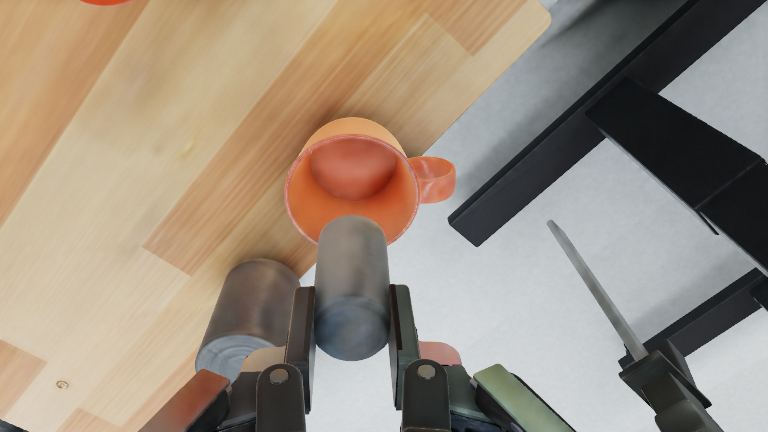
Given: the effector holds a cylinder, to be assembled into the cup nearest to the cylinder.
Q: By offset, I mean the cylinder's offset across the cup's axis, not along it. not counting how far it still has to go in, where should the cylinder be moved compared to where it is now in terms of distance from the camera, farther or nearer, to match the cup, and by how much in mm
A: nearer, 12 mm

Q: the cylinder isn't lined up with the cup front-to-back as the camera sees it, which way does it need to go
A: forward, toward the camera

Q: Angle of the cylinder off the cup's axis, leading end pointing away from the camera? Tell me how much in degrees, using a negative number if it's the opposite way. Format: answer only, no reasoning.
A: -1

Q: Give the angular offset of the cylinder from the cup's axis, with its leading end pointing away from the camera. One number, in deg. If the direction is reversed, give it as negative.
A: -1

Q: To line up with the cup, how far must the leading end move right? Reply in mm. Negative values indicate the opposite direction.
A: 0
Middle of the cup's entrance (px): (352, 198)
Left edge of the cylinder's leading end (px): (318, 242)
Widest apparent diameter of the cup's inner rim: 126 px
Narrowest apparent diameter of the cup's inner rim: 112 px
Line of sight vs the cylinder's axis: 33 degrees
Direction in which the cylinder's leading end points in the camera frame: [-0.05, -0.51, 0.86]
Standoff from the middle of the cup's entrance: 16 mm
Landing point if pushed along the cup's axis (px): (352, 223)
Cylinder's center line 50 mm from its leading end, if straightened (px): (351, 323)
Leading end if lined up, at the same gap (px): (352, 217)
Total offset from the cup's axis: 12 mm
